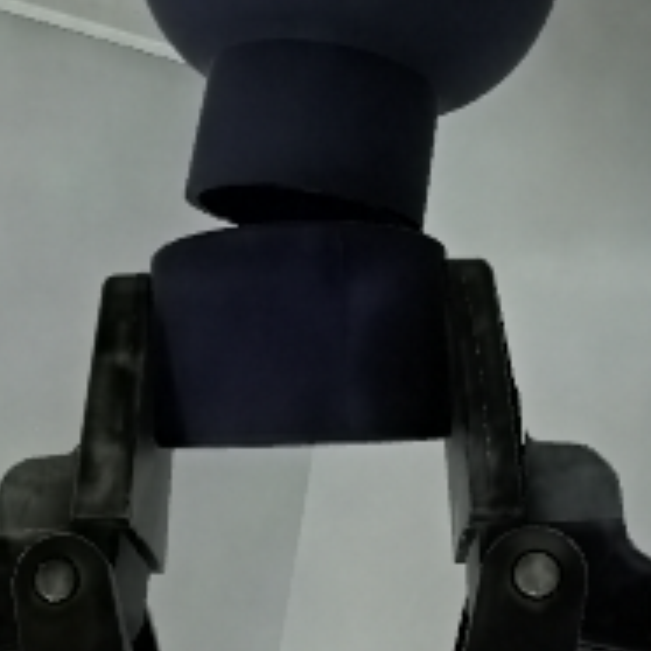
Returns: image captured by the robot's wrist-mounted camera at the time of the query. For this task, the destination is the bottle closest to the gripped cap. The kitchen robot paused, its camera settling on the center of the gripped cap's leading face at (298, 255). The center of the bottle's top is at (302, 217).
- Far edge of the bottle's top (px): (298, 239)
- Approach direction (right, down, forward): [0.16, -0.96, 0.22]
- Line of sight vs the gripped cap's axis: 78 deg
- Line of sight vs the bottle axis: 78 deg
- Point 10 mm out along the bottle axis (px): (291, 281)
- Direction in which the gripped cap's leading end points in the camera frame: [-0.03, -0.97, 0.26]
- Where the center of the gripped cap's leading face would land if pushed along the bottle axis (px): (305, 209)
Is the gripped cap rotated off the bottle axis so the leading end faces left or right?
Left
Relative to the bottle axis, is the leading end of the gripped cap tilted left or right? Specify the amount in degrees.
Left, 11 deg
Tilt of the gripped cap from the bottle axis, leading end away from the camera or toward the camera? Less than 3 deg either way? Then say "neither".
neither
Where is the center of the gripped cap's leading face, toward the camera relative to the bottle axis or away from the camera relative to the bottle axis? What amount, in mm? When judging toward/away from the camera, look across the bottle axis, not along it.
Can't tell exactly from this view: probably between 8.0 mm toward and 3.0 mm away. A closer look or another angle would help.
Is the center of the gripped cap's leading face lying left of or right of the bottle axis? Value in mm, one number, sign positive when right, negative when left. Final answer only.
+0.3
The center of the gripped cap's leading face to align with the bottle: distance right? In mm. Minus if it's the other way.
-0.3
